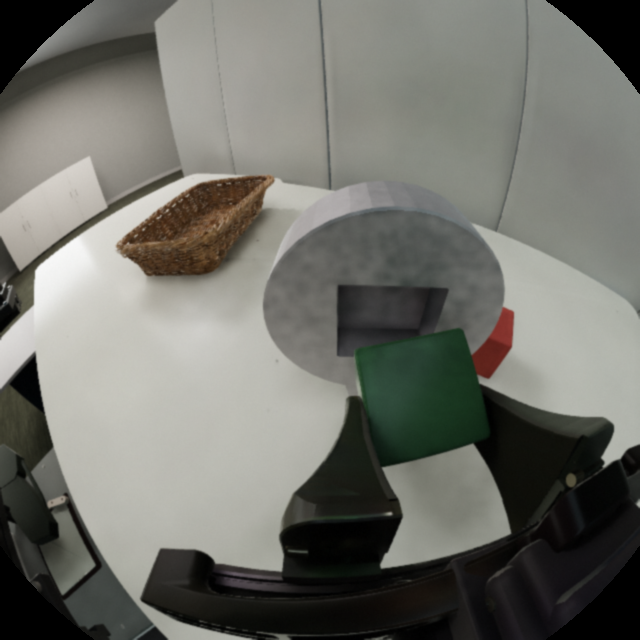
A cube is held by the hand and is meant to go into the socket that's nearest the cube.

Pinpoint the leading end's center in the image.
(402,354)

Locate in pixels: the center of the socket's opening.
(387,326)

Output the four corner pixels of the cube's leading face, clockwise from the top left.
(353,347), (463,325), (434,358), (354,374)

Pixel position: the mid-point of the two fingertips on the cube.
(415,407)

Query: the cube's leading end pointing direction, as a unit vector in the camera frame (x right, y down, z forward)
[-0.14, -0.90, 0.42]

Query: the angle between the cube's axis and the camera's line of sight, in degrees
76°

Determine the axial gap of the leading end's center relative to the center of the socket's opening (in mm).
12.5 mm

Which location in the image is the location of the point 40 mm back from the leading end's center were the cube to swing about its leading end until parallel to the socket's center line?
(411,429)

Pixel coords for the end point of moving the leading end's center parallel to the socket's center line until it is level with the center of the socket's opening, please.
(399,335)

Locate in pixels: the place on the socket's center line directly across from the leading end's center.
(390,345)

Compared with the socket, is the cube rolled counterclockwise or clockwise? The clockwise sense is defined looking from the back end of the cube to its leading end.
Counterclockwise

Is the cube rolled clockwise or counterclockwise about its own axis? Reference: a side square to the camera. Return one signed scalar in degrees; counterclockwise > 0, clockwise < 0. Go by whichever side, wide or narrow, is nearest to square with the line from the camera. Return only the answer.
-13

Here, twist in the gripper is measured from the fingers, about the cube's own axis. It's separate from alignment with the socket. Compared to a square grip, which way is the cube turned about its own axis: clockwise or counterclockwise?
Counterclockwise

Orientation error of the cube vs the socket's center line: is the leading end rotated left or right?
Left

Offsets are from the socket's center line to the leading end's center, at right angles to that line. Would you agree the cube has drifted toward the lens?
No

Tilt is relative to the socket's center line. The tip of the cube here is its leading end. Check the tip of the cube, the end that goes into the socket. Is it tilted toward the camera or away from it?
Toward the camera

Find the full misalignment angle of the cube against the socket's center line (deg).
22°
